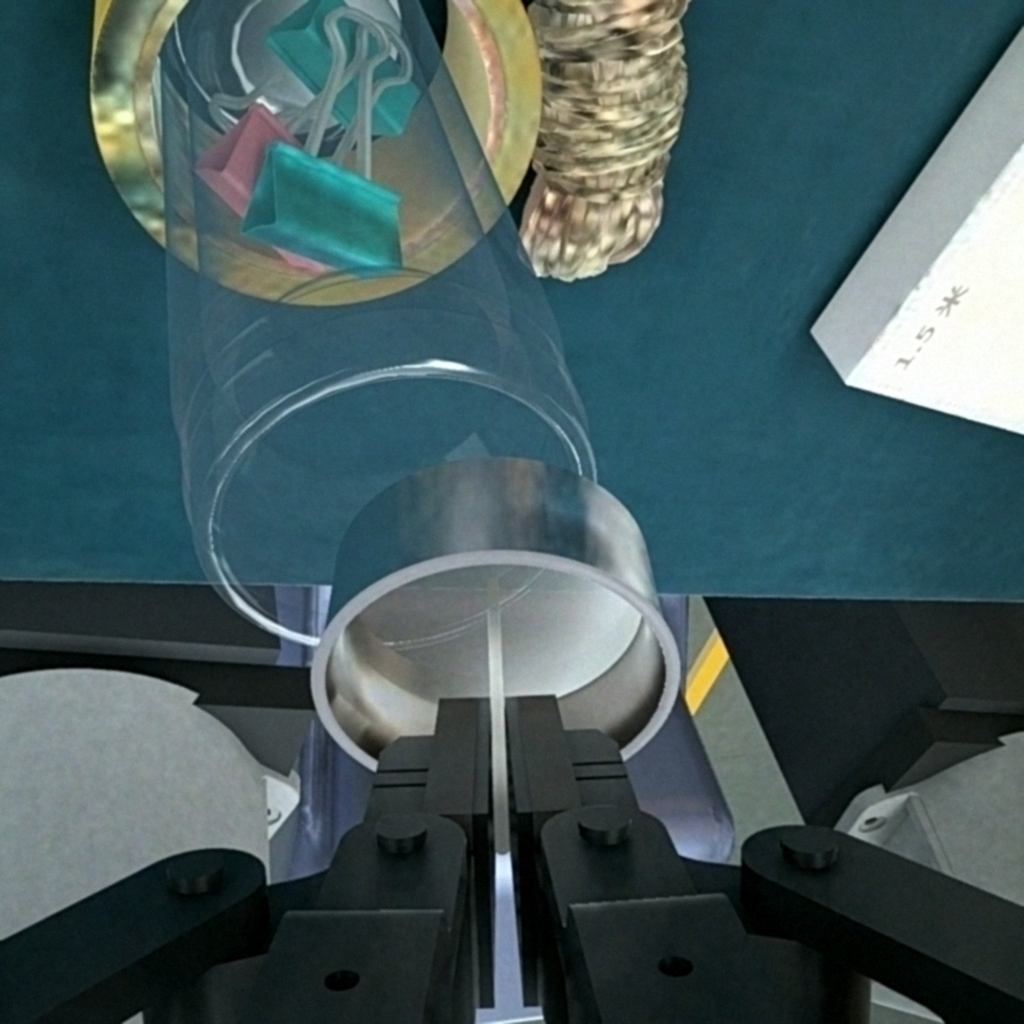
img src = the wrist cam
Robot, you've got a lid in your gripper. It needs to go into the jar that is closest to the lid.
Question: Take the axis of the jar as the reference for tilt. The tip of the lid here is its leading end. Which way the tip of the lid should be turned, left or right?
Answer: It should be turned to the left.
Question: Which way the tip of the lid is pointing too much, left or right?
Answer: It points too much to the right.
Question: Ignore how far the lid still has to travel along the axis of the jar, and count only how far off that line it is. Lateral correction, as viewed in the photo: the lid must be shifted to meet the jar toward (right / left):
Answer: Left
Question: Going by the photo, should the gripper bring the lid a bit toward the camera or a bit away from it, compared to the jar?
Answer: A bit toward the camera, 8.0 mm.
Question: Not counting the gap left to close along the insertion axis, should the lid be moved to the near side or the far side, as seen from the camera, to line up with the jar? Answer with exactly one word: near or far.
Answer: near
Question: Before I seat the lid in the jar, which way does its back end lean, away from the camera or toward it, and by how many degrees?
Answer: Toward the camera, by 6 degrees.
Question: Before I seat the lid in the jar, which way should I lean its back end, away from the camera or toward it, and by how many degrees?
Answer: Away from the camera, by 6 degrees.
